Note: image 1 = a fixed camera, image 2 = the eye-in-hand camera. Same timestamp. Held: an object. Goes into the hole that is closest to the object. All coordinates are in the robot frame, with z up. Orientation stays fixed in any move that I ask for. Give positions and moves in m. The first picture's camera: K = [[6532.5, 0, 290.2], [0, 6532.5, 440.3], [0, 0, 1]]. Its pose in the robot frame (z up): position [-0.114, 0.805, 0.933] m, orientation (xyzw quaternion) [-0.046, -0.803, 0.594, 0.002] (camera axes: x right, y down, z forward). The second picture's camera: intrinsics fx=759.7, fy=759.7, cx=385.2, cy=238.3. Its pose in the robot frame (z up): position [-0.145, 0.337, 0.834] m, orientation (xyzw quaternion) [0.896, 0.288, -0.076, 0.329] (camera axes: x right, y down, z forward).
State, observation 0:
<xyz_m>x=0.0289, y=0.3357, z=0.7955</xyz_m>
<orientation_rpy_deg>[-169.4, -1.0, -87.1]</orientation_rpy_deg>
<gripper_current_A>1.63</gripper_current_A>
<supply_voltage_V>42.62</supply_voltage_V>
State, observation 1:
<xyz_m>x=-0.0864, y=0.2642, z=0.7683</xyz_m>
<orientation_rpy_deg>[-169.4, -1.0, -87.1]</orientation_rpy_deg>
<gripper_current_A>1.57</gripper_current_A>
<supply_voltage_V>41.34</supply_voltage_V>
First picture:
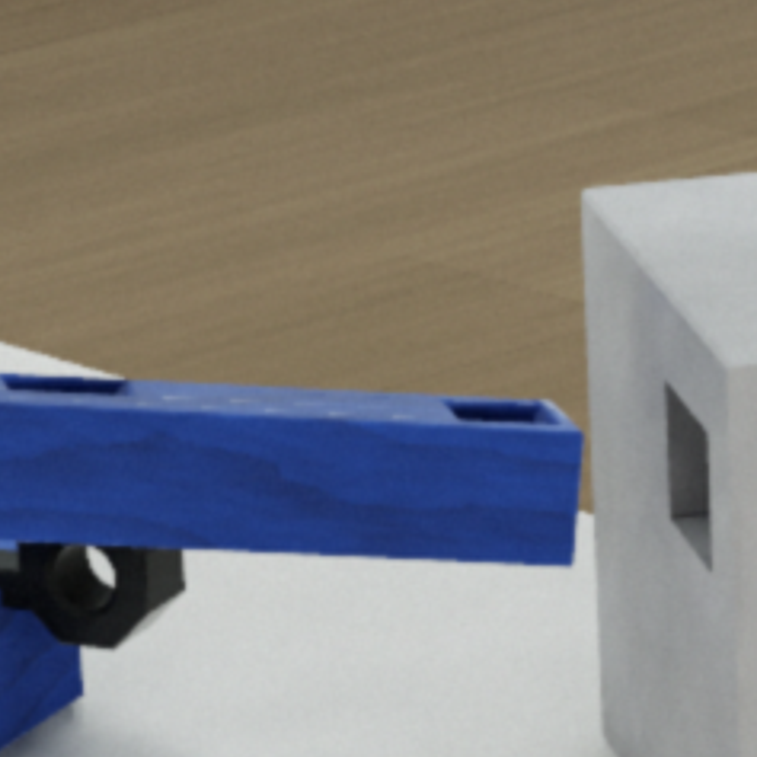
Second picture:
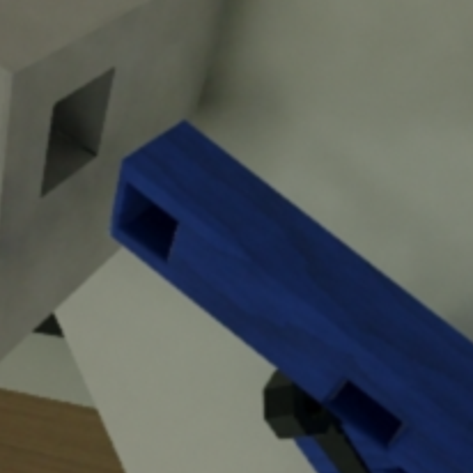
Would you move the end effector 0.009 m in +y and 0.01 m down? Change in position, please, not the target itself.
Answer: x=0.0000, y=0.0090, z=-0.0100
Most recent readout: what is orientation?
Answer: [-169.4, -1.0, -87.1]
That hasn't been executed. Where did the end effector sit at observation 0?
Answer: x=0.0289, y=0.3357, z=0.7955
